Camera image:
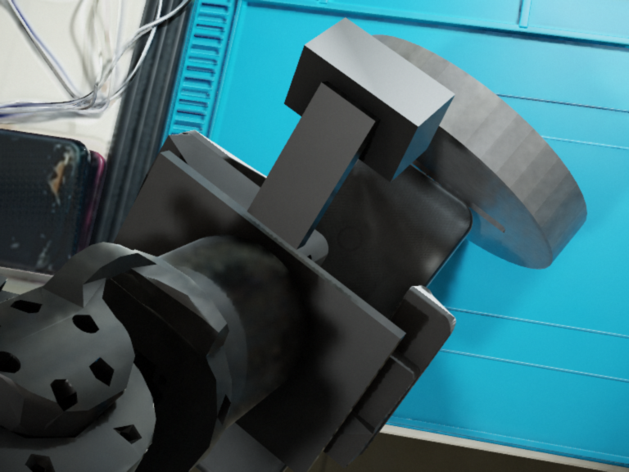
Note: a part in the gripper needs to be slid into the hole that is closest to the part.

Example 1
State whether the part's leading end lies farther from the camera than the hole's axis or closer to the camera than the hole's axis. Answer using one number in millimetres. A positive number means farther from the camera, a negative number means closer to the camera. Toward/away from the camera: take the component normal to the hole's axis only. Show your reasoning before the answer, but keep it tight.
Leading end at (411, 165), hole at (433, 176)
Gap along the axis ≈ 1.6 mm
Pushed straight in, it lands at (413, 162)
Its miss has a component of 2.4 px farther from the camera
Scale that way ≈ 0.57 px/mm
Offset = 2.4 / 0.57 = 4.2 mm
Answer: 4.2

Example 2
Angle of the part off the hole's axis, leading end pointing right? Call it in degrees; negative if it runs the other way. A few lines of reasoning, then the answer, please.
Leading end at (411, 165)
50 mm back along its center line: (340, 254)
If it were straight, that would be at (337, 252)
The difference has a component of 4.1 px right
At about 2.34 px/mm, that's 4.1 / 2.34 = 1.8 mm
Its back end leans asin(1.8 / 50) = 2° that way, so its leading end points left
Answer: -2

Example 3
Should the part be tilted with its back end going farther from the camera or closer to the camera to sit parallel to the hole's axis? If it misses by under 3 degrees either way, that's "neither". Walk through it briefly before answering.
If it were straight, the part would be seen about 76° from end-on
It's seen about 77° from end-on
Its back end leans 77 - 76 = 1° farther from the camera, so its leading end points closer to the camera
Answer: neither
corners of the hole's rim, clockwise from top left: (365, 121), (505, 228), (504, 233), (366, 128)
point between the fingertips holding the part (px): (345, 249)
